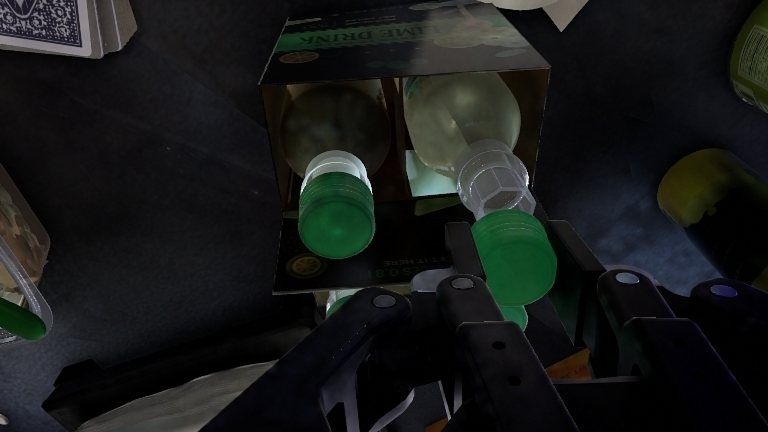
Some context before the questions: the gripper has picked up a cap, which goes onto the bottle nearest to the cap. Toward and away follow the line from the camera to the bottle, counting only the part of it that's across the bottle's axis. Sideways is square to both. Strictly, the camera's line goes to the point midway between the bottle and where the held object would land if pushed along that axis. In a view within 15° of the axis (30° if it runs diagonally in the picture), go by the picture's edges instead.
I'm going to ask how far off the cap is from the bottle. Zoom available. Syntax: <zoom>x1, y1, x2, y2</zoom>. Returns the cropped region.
<zoom>370, 150, 550, 330</zoom>
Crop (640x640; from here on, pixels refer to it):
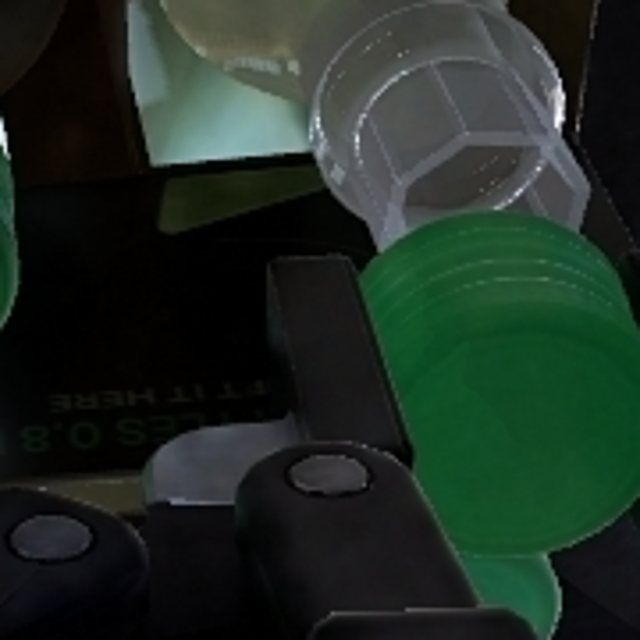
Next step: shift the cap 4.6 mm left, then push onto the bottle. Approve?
Not yet. That move goes the wrong way. Tilt the cap's tail end 3° right and 8° away from the camera, pivoting on its leading end. Move the cap 4.6 mm right. Then push it straight on.
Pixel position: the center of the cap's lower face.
[477, 327]
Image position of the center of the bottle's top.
[484, 219]
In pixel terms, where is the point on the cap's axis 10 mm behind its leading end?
[498, 389]
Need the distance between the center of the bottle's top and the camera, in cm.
18.4 cm
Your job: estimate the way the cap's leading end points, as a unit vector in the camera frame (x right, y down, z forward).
[0.02, -0.48, 0.88]
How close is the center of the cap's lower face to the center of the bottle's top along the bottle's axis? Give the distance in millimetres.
12.6 mm
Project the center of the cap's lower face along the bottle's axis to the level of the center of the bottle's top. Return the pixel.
[442, 247]
